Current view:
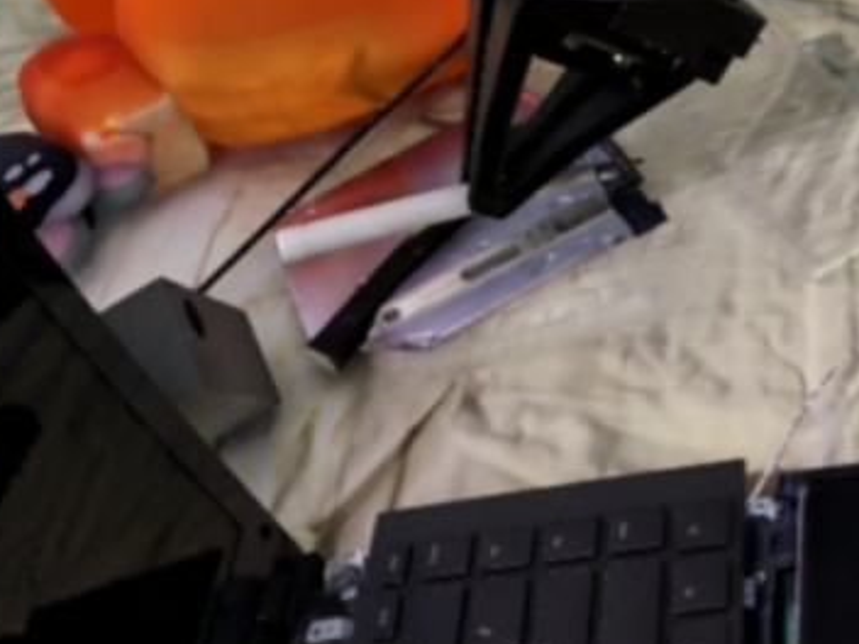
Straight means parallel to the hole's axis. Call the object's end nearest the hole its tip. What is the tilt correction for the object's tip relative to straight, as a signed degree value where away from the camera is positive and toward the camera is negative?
+10.9°
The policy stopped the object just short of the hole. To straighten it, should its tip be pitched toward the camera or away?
Its tip should be pitched away from the camera.
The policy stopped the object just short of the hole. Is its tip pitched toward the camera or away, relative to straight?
Its tip is pitched toward the camera.
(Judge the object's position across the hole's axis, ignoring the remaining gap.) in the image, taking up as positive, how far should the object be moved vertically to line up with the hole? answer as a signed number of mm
-6.9 mm
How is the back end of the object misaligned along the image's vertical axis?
Tilted down
